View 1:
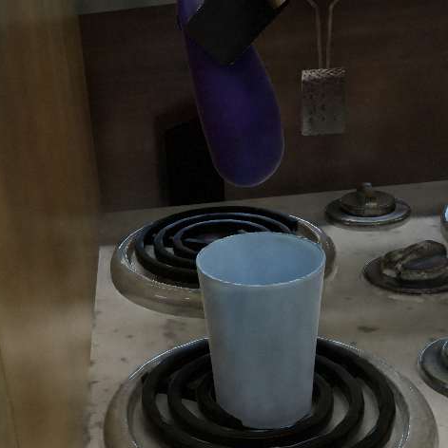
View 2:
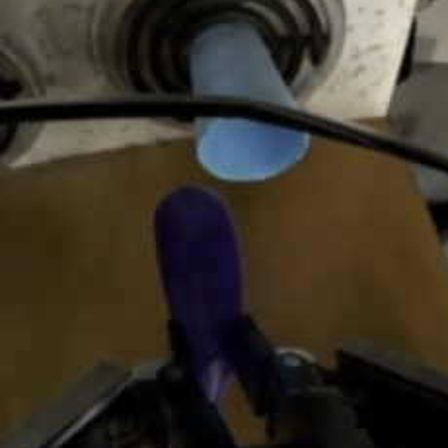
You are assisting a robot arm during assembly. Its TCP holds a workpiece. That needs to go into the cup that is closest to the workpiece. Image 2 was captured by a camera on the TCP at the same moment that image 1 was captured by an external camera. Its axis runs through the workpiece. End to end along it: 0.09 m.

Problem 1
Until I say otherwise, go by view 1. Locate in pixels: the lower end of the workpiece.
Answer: (255, 182)
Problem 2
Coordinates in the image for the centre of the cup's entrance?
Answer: (259, 257)
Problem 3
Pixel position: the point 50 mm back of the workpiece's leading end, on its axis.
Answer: (220, 65)
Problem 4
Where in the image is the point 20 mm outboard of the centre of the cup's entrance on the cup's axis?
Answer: (258, 208)
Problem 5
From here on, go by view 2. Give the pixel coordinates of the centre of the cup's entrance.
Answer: (253, 146)
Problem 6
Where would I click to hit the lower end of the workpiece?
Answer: (186, 187)
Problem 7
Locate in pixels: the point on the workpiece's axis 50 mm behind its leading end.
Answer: (206, 313)
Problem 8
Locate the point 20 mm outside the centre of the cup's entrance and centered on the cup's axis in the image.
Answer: (263, 184)
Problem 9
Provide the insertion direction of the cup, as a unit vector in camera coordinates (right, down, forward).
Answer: [-0.08, -0.89, 0.44]
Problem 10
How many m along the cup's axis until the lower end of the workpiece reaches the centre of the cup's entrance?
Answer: 0.0190 m
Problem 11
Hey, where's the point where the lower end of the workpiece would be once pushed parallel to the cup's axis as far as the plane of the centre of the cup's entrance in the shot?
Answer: (180, 151)
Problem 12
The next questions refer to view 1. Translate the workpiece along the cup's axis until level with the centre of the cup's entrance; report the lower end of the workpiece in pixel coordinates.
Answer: (256, 225)
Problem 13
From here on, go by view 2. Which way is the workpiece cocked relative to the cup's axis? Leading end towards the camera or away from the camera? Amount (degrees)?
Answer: towards, 14°
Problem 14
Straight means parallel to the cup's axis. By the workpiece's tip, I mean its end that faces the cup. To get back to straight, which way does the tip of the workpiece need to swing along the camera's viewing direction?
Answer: Away from the camera
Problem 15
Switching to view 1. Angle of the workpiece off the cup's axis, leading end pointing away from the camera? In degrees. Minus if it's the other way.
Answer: 3
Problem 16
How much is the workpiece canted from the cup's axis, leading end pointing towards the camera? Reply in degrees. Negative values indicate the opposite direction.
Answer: -3
